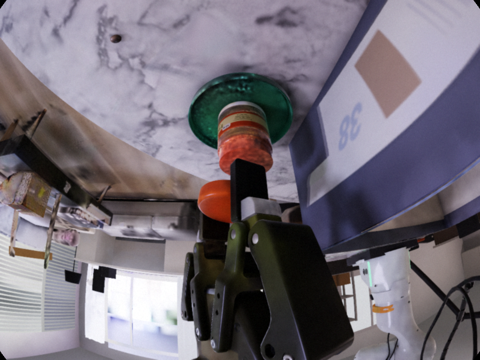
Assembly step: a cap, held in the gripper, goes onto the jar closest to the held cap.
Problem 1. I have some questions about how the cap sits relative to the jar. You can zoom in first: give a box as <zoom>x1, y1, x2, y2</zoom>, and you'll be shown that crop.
<zoom>160, 90, 330, 260</zoom>
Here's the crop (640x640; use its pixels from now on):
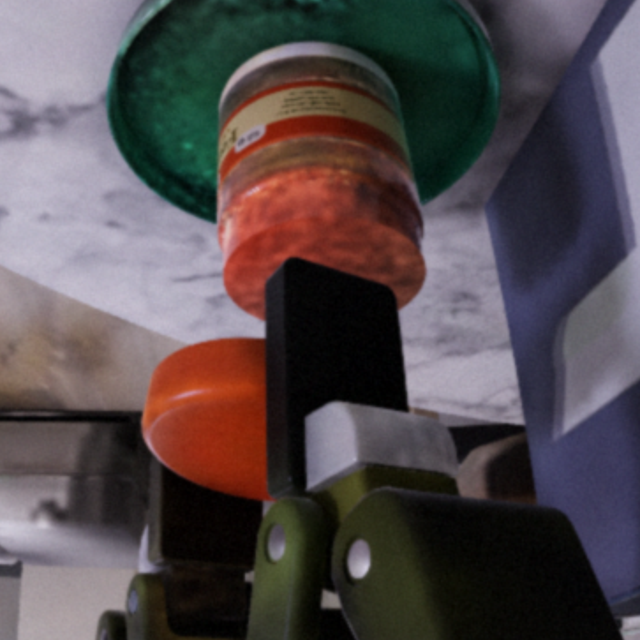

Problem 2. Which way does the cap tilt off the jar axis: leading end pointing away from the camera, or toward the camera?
away

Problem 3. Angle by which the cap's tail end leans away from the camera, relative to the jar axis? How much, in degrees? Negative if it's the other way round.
-4.9

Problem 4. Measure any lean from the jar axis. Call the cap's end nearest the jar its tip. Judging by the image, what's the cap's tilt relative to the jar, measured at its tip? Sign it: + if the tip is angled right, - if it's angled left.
7.4°

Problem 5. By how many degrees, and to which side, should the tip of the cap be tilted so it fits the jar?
7.4° to the left
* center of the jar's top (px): (325, 280)
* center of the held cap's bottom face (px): (269, 405)
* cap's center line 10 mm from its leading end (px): (262, 455)
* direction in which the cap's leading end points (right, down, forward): [0.10, -0.82, 0.56]
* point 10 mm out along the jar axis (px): (328, 324)
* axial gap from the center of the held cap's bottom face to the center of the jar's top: 25.8 mm
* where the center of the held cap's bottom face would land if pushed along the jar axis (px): (267, 284)
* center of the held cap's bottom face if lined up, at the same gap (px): (332, 401)
